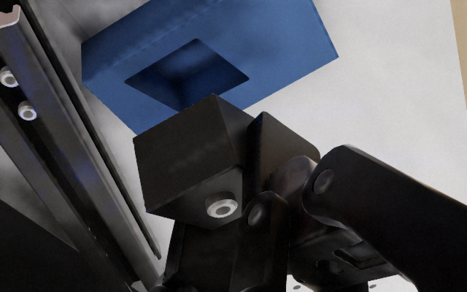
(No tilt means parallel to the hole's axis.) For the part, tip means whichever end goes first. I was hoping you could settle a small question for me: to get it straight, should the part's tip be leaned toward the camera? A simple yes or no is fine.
No
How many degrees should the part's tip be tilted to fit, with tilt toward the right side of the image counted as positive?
2°
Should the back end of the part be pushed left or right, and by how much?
Left, 2°
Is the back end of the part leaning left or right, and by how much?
Right, 2°
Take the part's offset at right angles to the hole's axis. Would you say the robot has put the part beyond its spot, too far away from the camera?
No
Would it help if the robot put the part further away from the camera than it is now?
Yes
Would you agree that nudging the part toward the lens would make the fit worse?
Yes
